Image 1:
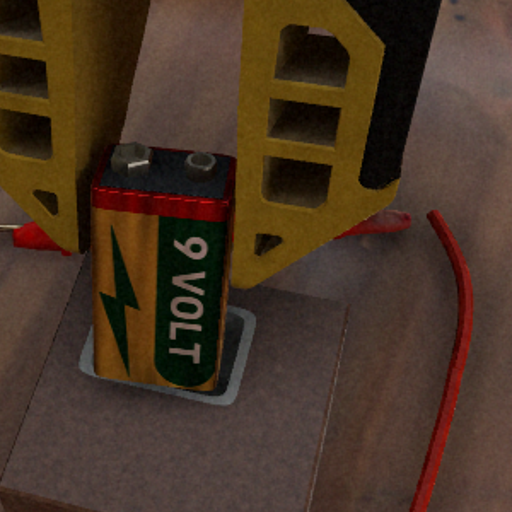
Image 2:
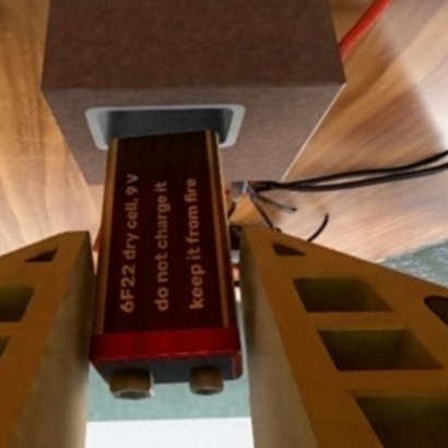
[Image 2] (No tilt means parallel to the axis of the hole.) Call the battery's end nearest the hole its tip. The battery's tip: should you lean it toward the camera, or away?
toward

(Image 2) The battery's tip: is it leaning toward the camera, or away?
away

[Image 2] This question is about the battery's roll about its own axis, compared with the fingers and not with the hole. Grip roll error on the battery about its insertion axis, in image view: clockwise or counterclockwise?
counterclockwise

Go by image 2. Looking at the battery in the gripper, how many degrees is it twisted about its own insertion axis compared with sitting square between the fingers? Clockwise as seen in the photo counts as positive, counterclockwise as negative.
-7°

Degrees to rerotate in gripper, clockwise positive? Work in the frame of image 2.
+7°

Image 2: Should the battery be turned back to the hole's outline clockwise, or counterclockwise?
clockwise

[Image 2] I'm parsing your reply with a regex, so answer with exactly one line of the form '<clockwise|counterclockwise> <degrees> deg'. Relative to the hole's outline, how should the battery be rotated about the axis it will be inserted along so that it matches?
clockwise 7 deg

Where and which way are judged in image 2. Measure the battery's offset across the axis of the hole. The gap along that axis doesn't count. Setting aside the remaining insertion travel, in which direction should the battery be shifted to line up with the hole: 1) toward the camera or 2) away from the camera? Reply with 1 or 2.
1

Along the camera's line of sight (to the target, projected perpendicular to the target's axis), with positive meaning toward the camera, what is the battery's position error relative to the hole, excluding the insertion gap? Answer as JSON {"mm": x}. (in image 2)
{"mm": -6}
